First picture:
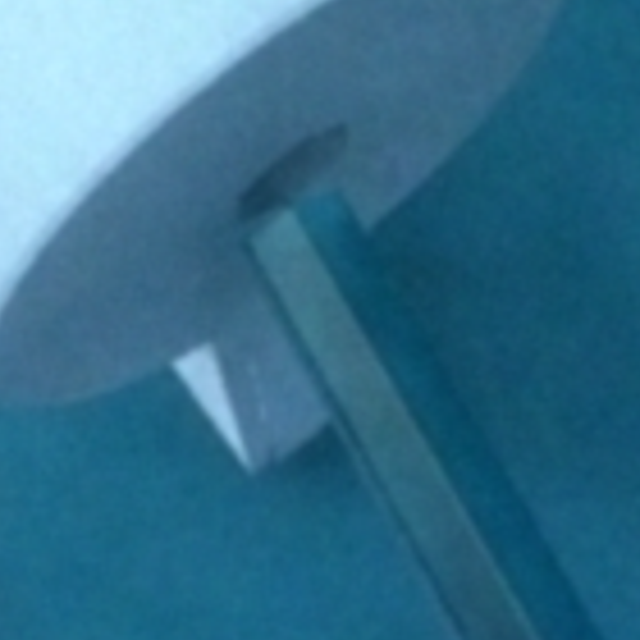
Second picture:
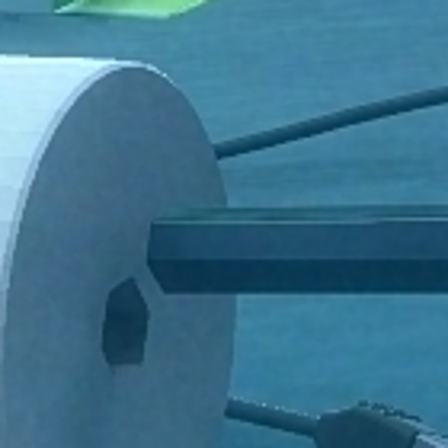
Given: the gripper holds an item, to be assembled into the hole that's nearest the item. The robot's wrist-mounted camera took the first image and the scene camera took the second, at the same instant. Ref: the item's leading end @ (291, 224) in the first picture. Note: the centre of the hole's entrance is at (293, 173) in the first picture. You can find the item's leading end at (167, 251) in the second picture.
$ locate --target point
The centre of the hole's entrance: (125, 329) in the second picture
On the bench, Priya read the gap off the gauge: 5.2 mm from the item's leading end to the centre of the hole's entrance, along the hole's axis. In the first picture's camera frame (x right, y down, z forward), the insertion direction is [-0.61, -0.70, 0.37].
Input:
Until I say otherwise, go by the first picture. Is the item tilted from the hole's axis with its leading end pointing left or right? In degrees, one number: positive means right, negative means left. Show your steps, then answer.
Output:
Leading end at (291, 224)
20 mm back along its center line: (439, 485)
If it were straight, that would be at (475, 464)
The difference has a component of 40.7 px left
At about 15.91 px/mm, that's 40.7 / 15.91 = 2.6 mm
Its rear end leans asin(2.6 / 20) = 7° that way, so its leading end points right
Answer: +7
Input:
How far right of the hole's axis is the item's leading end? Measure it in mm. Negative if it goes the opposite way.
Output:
-2.3
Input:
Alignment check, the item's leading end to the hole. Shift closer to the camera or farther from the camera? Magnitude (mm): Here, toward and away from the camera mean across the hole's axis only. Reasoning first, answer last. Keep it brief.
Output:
The first picture: leading end at (291, 224), hole at (293, 173)
The second picture: leading end at (167, 251), hole at (125, 329)
Let g be the gap along the axis, d the offset away from the first picture's camera, and s the offset to the right in the first picture
s ≈ -2.3 mm
In the first picture it looks 2.7 mm out along the axis: 0.96 g + 0.29 d = 2.7
In the second picture it looks -7.9 mm across the axis (down is positive): 1.0 d - 0.04 s = -7.9
Solving: g = 5.2 mm, d = -8.0 mm
Answer: 8.0 mm farther
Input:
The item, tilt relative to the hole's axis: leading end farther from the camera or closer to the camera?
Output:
Farther
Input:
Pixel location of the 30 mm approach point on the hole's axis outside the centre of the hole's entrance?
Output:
(557, 514)
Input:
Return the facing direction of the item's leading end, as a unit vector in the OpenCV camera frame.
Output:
[-0.50, -0.75, 0.44]
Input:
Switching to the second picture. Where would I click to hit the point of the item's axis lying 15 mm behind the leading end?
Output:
(300, 250)
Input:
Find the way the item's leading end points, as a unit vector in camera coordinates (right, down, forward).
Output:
[-0.83, 0.00, 0.56]
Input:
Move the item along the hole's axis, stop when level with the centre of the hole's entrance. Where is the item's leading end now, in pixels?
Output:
(119, 248)
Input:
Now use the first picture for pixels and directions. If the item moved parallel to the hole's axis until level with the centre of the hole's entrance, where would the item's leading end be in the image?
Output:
(246, 166)
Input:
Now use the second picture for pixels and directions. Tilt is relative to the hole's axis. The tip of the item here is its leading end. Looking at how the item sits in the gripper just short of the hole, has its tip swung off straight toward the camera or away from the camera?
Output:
Its tip has swung 7° away from the camera.
